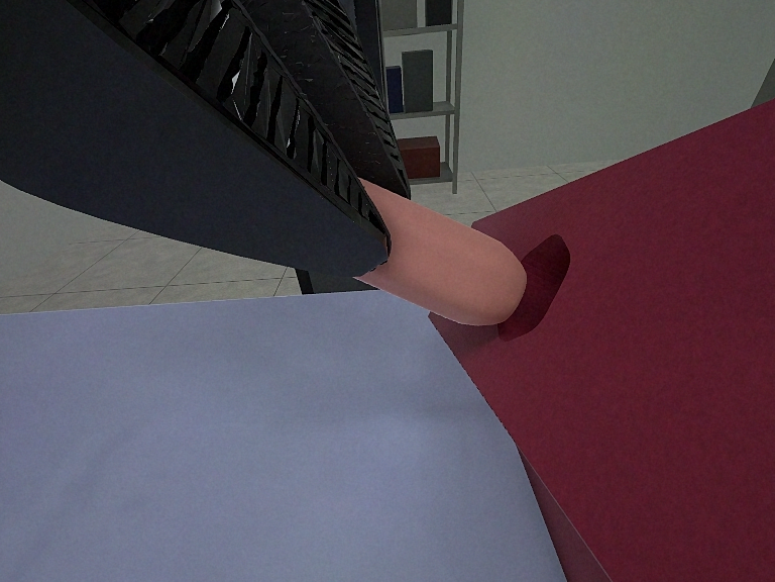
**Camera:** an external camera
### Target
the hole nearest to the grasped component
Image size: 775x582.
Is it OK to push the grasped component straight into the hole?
Not yet. Shift the grasped component 3.4 mm toward the top of the picture. Then slide it straight in.
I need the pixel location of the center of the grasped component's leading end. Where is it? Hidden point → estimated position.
[510, 296]
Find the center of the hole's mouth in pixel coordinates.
[528, 288]
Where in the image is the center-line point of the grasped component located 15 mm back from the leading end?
[451, 270]
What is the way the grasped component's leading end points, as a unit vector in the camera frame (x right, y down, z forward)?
[0.92, 0.40, 0.04]
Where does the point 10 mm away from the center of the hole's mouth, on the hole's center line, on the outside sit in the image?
[488, 269]
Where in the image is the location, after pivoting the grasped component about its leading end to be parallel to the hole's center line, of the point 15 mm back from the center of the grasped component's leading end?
[452, 269]
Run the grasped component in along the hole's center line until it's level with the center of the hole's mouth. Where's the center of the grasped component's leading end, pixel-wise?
[517, 300]
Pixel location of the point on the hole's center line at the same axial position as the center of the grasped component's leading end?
[520, 284]
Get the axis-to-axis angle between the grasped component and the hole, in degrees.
1
